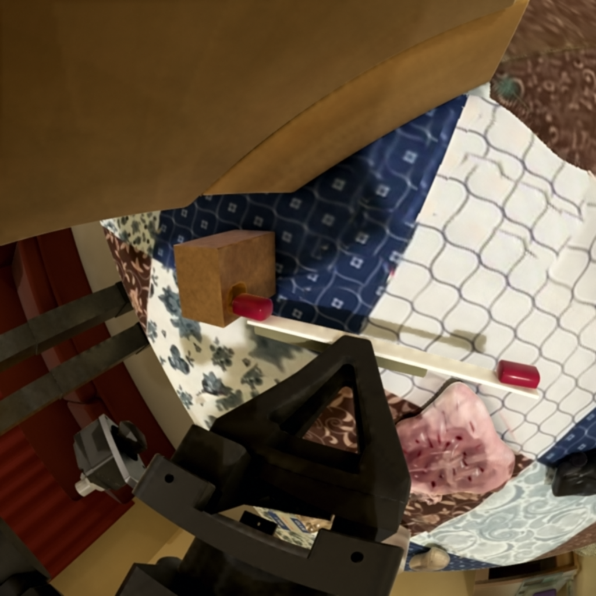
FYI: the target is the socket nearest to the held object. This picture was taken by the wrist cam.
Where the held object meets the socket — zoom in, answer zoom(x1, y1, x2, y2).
zoom(180, 220, 330, 370)
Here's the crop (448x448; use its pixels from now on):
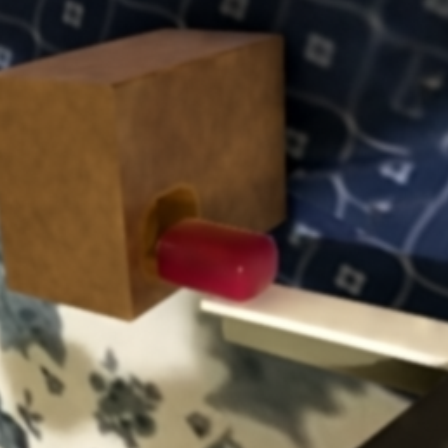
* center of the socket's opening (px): (170, 233)
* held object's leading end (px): (172, 248)
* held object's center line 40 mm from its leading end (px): (363, 298)
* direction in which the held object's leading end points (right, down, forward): [-0.91, -0.21, 0.36]
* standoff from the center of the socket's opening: 0.41 cm
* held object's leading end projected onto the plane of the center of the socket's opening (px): (155, 244)
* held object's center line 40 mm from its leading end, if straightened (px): (364, 285)
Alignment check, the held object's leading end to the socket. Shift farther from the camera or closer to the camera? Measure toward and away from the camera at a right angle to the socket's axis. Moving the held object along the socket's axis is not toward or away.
farther
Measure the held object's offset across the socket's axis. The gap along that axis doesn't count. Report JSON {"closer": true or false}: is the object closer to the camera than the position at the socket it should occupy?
{"closer": true}
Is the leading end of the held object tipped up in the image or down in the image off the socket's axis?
up
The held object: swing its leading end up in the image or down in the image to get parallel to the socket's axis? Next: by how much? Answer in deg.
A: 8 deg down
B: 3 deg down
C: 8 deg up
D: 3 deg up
B
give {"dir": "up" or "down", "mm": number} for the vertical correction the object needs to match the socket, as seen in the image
{"dir": "up", "mm": 2.8}
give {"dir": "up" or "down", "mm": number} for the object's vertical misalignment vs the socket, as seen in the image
{"dir": "down", "mm": 2.8}
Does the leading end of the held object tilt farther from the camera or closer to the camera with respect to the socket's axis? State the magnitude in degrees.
closer, 1 deg
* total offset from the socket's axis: 0.54 cm
